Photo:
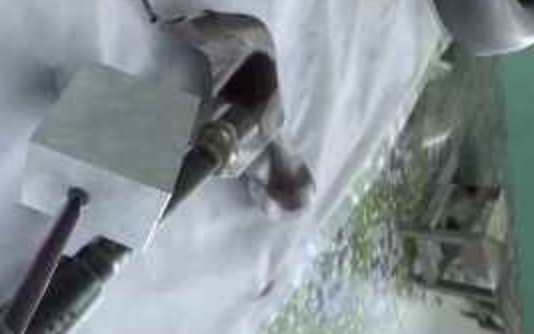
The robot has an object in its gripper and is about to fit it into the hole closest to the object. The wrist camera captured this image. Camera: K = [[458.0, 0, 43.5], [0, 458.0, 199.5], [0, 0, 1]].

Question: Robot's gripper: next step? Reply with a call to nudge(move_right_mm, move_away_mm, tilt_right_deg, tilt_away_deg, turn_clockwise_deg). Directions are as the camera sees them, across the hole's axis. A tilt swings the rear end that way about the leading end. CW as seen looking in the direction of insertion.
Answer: nudge(0.1, -0.2, 0, -3, 0)

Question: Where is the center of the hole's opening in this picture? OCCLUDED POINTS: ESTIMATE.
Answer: (77, 196)

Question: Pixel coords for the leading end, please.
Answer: (76, 199)

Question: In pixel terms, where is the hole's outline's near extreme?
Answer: (81, 188)

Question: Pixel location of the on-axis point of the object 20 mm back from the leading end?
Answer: (47, 256)

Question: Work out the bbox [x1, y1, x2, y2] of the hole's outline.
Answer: [66, 186, 89, 205]

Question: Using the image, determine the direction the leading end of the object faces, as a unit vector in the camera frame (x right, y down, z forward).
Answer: [0.39, -0.68, 0.62]

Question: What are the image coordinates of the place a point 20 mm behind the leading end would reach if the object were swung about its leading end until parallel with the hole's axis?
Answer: (47, 253)

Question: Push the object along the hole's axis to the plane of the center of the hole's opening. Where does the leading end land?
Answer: (77, 196)
